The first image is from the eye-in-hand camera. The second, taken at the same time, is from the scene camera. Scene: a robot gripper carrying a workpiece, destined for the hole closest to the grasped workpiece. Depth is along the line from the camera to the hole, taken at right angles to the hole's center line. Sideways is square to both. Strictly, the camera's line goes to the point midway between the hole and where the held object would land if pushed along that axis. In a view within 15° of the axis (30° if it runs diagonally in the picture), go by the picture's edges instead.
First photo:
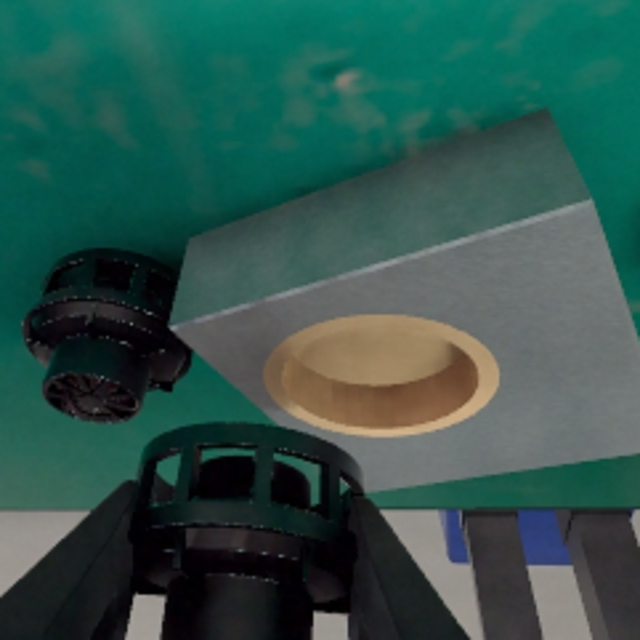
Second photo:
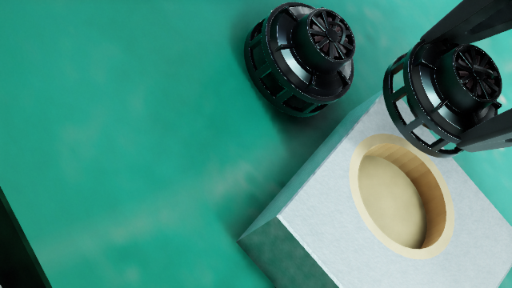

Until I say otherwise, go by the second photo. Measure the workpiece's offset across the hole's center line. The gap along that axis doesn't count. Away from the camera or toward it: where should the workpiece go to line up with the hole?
Toward it
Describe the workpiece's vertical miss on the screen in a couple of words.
Too far up
